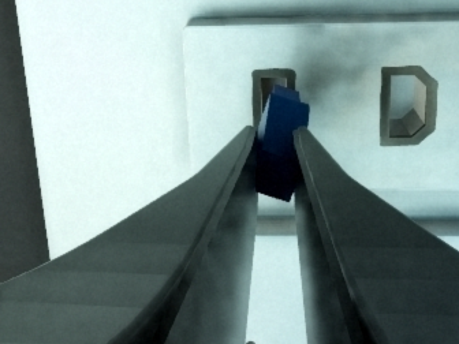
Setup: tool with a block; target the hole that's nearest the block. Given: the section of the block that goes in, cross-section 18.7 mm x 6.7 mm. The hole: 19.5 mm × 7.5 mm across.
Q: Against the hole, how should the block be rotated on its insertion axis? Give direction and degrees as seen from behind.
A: Anticlockwise 19°
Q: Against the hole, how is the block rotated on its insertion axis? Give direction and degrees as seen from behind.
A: Clockwise 19°
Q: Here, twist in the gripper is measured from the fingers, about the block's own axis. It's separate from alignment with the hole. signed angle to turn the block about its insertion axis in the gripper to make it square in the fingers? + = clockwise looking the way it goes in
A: -19°
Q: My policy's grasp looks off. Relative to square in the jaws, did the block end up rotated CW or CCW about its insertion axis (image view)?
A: CW
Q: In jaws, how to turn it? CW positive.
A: -19°
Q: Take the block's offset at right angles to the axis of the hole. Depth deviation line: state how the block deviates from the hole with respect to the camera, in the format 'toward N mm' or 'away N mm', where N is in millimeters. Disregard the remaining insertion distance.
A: toward 1.9 mm
